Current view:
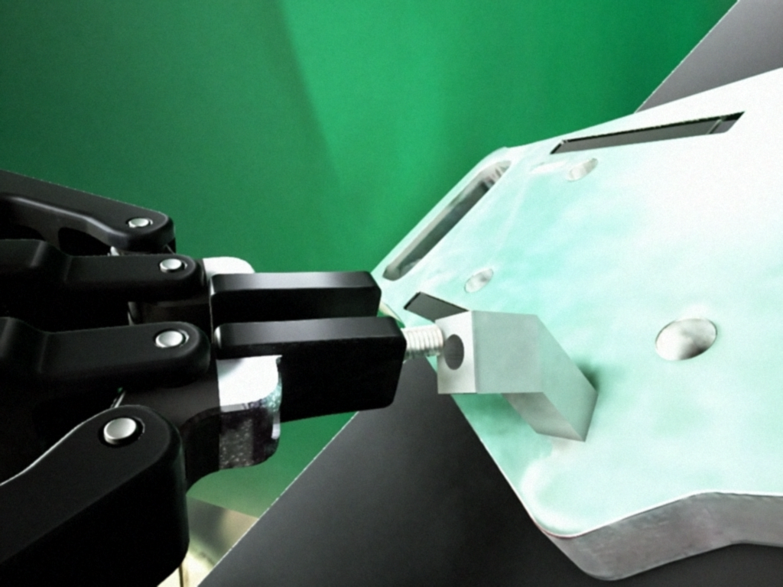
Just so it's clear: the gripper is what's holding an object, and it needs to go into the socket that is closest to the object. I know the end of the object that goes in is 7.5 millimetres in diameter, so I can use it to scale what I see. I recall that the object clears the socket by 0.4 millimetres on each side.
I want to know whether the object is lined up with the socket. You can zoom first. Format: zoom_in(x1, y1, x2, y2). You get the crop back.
zoom_in(400, 270, 510, 380)
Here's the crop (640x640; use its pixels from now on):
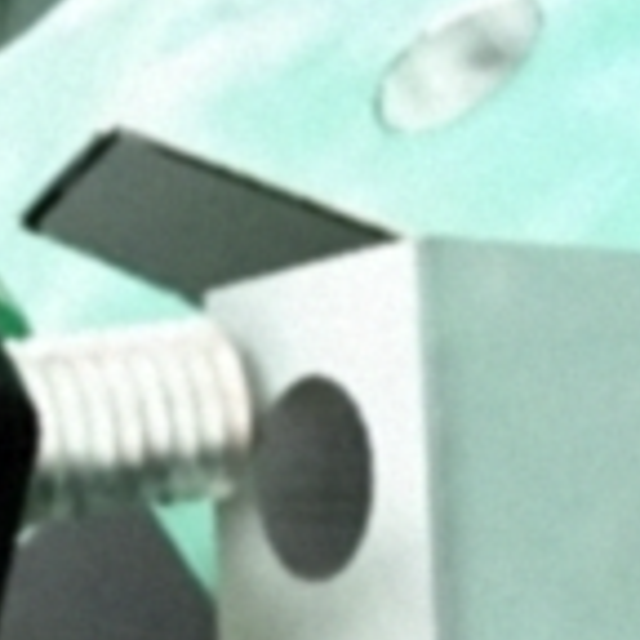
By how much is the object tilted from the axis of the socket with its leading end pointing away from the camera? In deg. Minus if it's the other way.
-5
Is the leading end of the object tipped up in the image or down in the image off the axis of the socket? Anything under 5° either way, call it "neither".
up
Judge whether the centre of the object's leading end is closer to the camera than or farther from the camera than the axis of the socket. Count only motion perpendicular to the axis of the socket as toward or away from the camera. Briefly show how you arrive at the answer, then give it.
Leading end at (205, 409), socket at (313, 477)
Gap along the axis ≈ 0.8 mm
Pushed straight in, it lands at (221, 410)
Its miss has a component of 93.4 px farther from the camera
Scale that way ≈ 13.61 px/mm
Offset = 93.4 / 13.61 = 6.9 mm
Answer: farther
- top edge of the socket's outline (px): (315, 373)
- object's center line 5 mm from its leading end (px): (98, 423)
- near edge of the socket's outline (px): (375, 480)
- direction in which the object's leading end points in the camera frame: [0.92, -0.08, 0.39]
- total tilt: 10°
